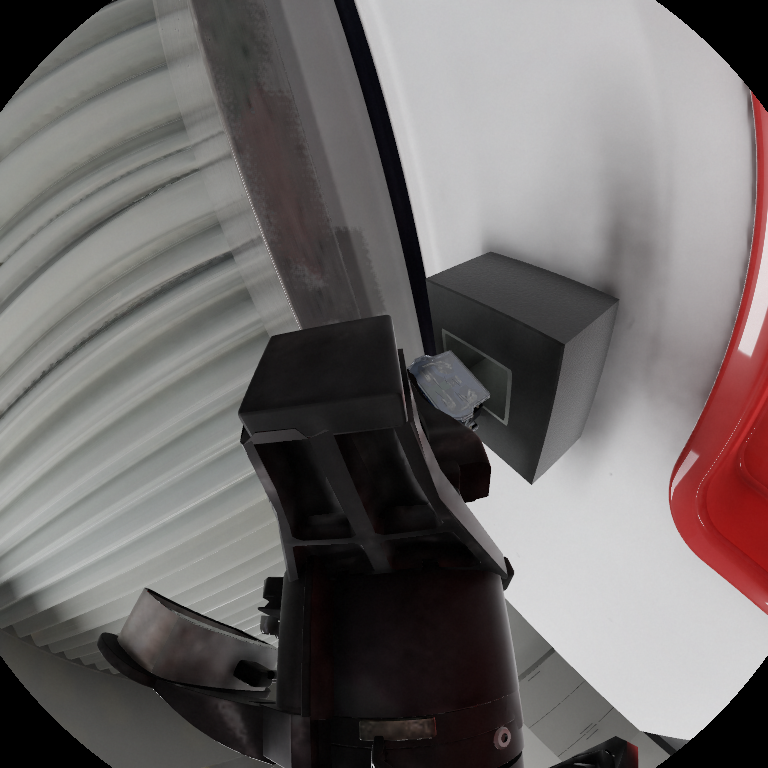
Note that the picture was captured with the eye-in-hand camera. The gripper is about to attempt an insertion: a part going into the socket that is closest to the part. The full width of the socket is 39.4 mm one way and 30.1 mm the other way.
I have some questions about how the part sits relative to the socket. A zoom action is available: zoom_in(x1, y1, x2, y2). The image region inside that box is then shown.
zoom_in(370, 290, 540, 460)
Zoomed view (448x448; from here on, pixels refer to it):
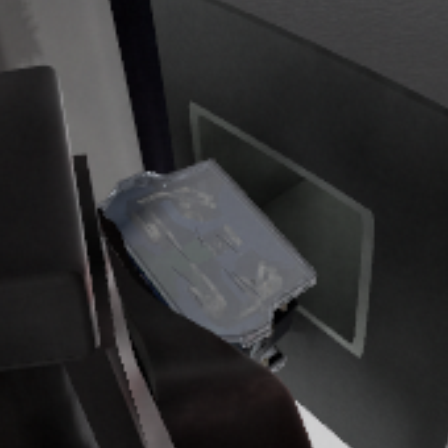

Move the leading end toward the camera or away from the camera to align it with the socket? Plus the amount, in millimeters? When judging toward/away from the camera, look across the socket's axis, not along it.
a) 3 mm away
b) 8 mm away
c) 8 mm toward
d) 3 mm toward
c
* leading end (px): (251, 264)
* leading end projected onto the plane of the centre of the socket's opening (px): (267, 253)

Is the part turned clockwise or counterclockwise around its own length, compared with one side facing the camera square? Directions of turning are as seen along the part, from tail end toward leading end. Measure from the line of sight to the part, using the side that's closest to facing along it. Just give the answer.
counterclockwise
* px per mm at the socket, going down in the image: 5.8

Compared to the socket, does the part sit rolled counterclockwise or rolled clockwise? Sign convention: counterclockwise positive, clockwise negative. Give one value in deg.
-13

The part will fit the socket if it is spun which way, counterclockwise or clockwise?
counterclockwise
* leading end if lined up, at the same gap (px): (259, 238)

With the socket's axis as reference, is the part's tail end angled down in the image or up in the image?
up
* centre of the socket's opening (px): (276, 227)
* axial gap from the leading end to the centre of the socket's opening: 4 mm
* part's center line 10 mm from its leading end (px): (206, 286)
